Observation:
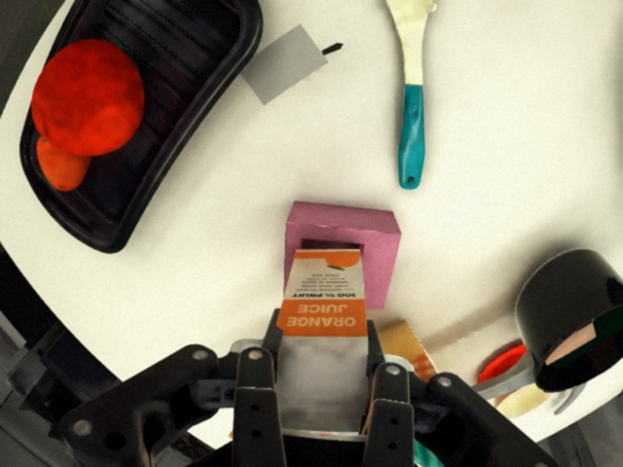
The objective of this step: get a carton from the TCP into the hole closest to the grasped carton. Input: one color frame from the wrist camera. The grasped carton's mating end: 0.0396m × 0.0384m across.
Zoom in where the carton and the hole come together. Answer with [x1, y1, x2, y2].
[240, 140, 520, 420]
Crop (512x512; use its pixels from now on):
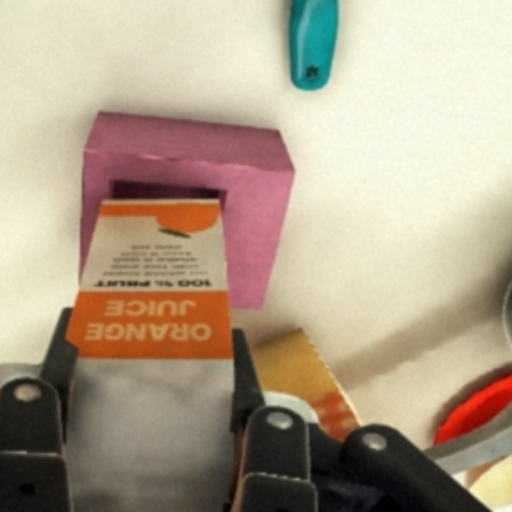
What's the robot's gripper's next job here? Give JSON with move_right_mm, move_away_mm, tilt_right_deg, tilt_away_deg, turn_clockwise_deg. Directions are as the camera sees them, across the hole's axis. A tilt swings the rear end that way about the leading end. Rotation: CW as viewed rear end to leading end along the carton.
{"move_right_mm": 0.0, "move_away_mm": 0.2, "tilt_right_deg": 0, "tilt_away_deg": 0, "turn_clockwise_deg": 7}
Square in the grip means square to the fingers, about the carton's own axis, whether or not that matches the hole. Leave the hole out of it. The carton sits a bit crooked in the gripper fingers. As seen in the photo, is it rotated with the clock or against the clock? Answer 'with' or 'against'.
against
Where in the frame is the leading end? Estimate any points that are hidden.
x=161, y=249
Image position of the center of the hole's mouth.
x=162, y=235
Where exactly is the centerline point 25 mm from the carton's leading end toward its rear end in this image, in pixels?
x=157, y=295
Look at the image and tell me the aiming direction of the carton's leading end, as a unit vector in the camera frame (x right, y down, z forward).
[0.09, -0.45, 0.89]
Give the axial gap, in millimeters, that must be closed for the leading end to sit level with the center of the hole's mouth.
9.2 mm
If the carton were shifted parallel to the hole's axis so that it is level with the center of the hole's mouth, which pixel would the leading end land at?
x=162, y=234
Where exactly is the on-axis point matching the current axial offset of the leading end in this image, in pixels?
x=161, y=249
